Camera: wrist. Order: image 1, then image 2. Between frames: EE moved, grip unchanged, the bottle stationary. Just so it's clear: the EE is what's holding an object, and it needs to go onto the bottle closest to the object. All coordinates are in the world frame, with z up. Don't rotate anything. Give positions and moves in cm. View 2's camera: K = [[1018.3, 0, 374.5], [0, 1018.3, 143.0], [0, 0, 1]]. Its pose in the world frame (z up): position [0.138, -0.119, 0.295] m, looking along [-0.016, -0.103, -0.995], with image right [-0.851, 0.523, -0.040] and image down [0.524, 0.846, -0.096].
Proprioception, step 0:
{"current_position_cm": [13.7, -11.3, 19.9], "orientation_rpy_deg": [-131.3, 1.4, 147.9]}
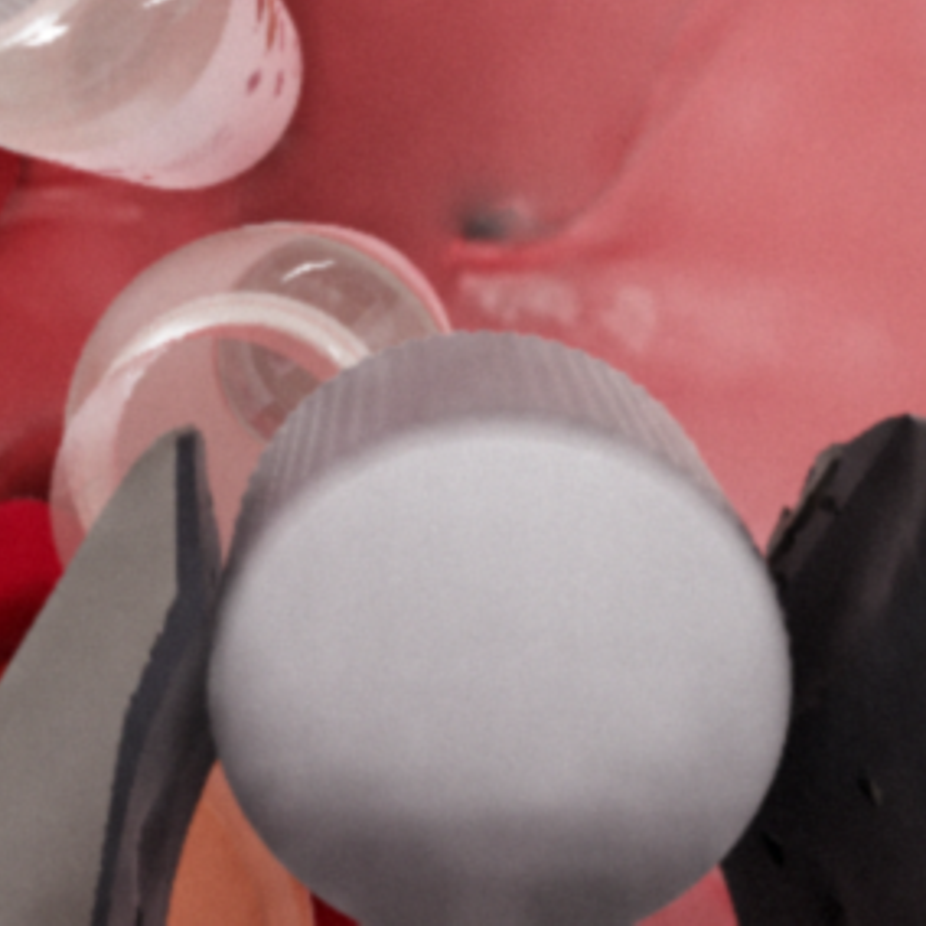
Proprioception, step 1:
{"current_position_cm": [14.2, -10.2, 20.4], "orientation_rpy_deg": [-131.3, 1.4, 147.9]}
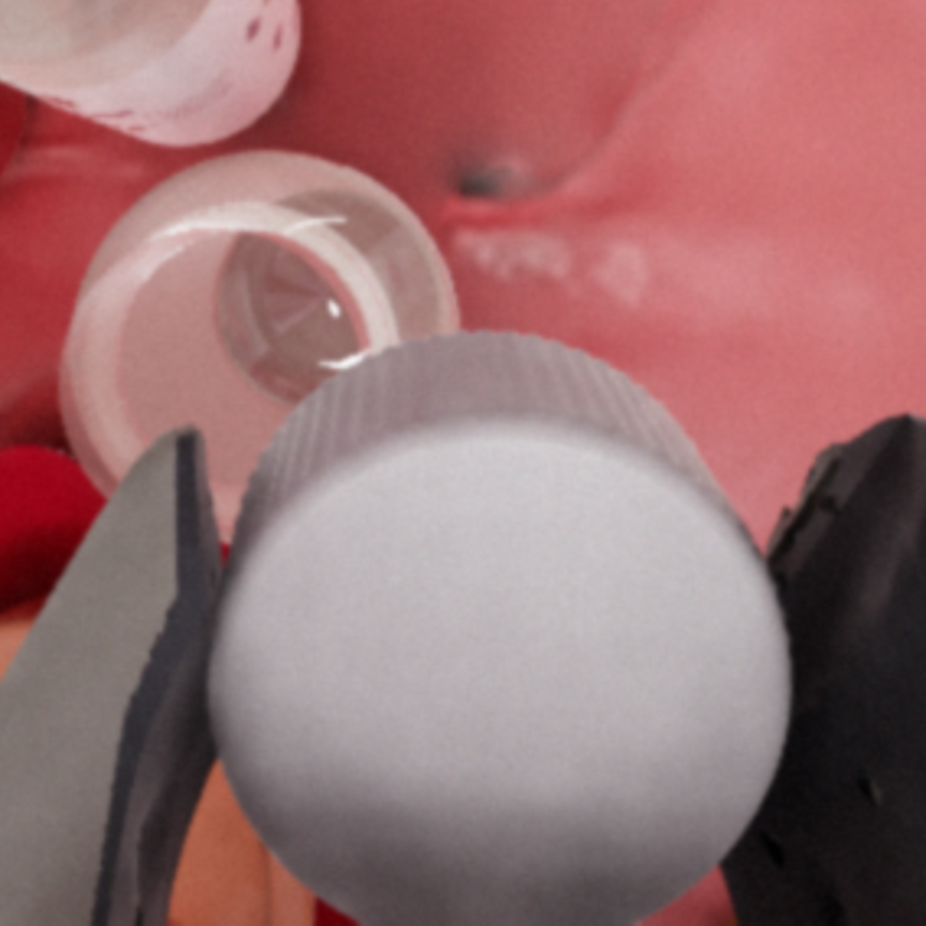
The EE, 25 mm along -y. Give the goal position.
[14.2, -12.7, 20.4]
